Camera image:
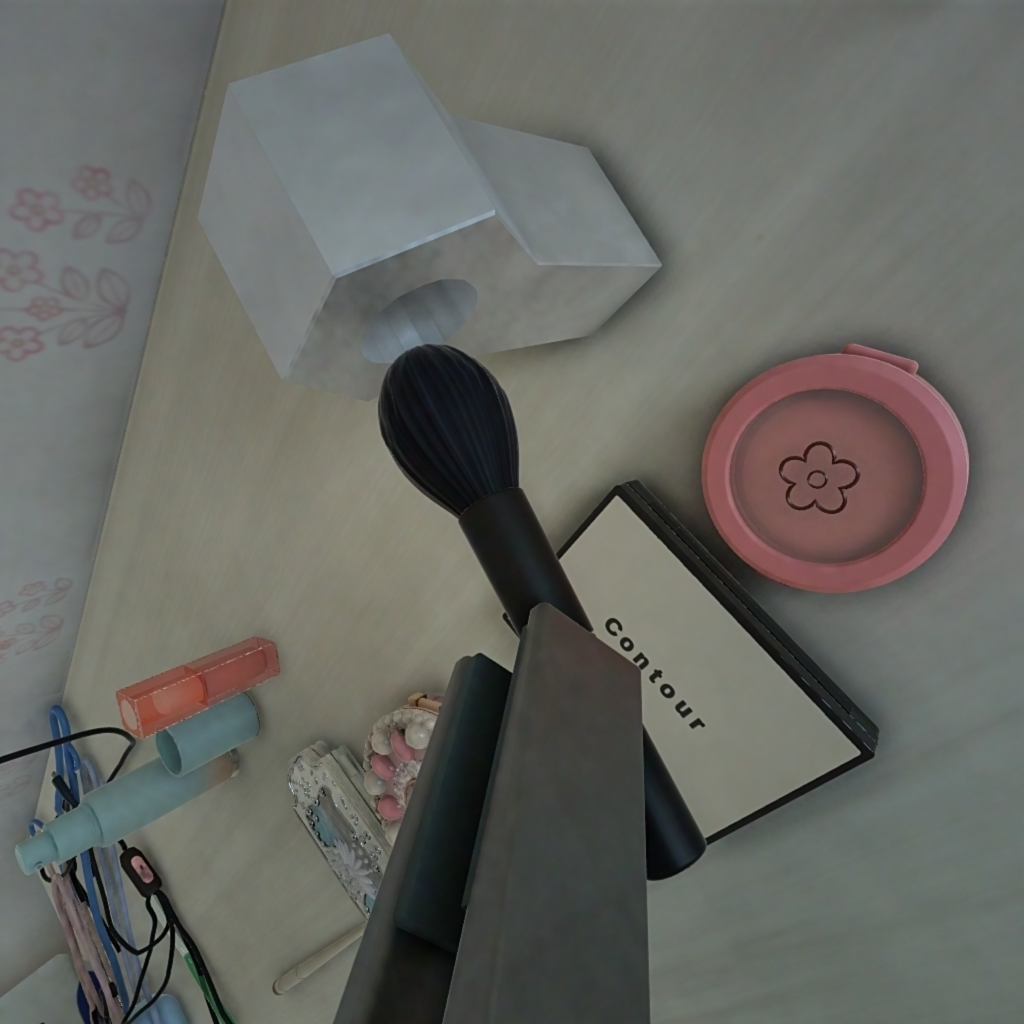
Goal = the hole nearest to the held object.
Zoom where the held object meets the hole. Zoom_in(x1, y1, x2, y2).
zoom_in(220, 270, 730, 780)
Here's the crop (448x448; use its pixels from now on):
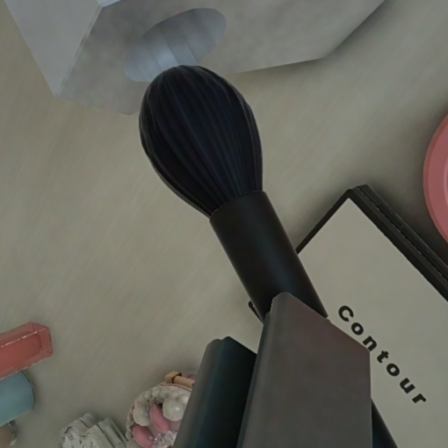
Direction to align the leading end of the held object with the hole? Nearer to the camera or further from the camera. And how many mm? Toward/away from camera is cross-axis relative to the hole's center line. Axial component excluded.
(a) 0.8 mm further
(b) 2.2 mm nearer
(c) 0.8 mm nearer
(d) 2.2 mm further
b
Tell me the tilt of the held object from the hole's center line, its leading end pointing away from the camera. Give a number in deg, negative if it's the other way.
+8.4
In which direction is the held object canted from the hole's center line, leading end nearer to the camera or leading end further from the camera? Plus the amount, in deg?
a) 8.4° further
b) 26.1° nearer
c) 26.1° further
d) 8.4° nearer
a
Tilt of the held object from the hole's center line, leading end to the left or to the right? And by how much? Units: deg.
1.3° right
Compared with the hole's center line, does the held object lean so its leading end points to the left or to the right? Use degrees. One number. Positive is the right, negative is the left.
+1.3
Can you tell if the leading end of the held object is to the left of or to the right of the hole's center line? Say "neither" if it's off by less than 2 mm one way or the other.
Left
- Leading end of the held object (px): [169, 77]
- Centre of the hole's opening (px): [176, 47]
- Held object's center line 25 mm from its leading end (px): [213, 160]
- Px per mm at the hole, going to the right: 4.1
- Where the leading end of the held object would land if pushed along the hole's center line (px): [160, 60]
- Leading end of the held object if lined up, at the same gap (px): [185, 63]
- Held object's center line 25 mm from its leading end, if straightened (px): [217, 163]
